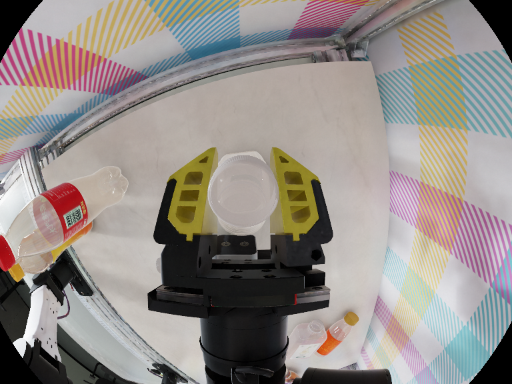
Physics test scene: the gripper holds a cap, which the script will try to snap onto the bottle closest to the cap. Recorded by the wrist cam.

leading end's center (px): [243, 187]
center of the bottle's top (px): [241, 214]
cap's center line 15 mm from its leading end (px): [243, 196]
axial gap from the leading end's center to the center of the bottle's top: 12 mm
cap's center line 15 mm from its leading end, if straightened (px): [243, 195]
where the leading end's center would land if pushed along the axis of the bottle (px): [243, 182]
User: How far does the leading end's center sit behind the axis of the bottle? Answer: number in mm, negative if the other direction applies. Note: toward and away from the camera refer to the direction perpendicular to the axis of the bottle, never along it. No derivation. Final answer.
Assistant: -24
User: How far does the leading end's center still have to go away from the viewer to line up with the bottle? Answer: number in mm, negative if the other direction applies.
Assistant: +24
